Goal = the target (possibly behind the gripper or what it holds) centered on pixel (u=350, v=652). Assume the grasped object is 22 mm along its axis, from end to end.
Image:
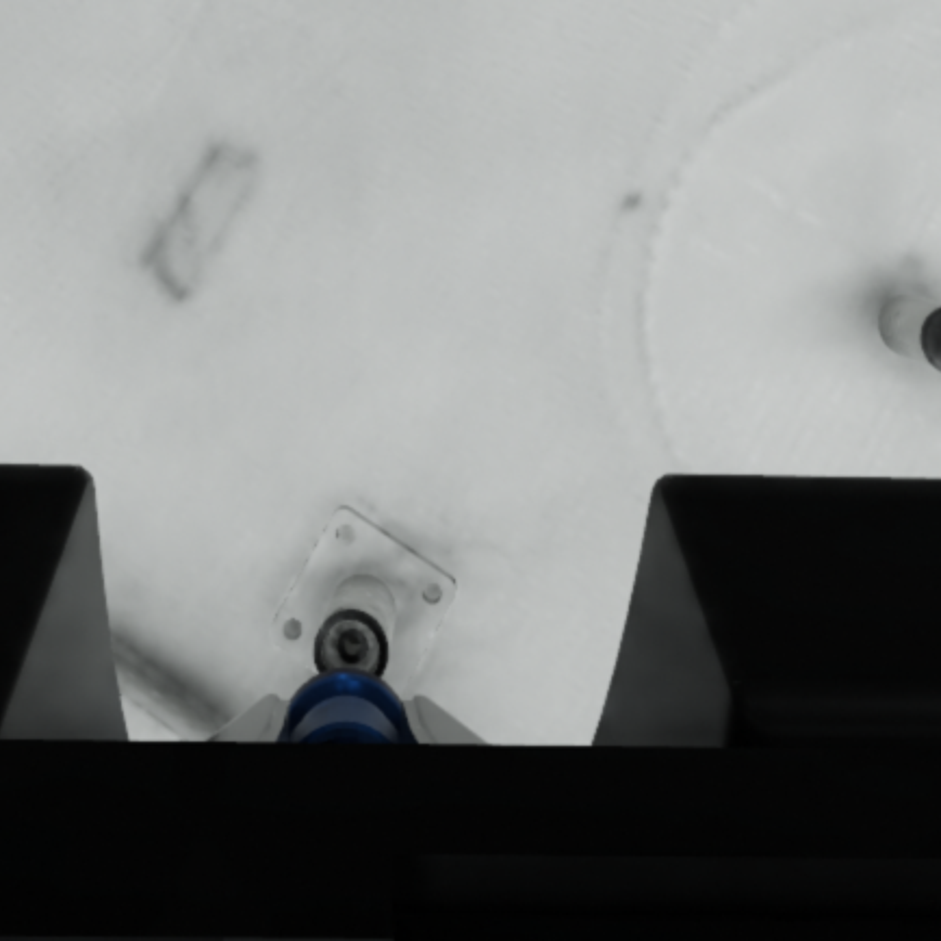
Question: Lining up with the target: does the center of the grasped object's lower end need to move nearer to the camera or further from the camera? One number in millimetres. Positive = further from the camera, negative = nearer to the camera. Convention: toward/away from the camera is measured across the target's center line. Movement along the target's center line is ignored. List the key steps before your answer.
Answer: Leading end at (344, 741), target at (350, 652)
Gap along the axis ≈ 3.6 mm
Pushed straight on, it lands at (347, 728)
Its miss has a component of 72.7 px further from the camera
Scale that way ≈ 10.1 px/mm
Offset = 72.7 / 10.1 = 7.2 mm
So: -7.2
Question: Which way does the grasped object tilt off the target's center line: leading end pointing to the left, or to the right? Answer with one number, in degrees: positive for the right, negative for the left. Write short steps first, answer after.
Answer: Leading end at (344, 741)
10 mm back along its center line: (344, 780)
If it were straight, that would be at (334, 780)
The difference has a component of 9.0 px to the right
At about 10.12 px/mm, that's 9.0 / 10.12 = 0.9 mm
Its tail end leans asin(0.9 / 10) = 5° that way, so its leading end points to the left
So: -5
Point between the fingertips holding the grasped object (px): (337, 734)
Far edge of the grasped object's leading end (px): (324, 816)
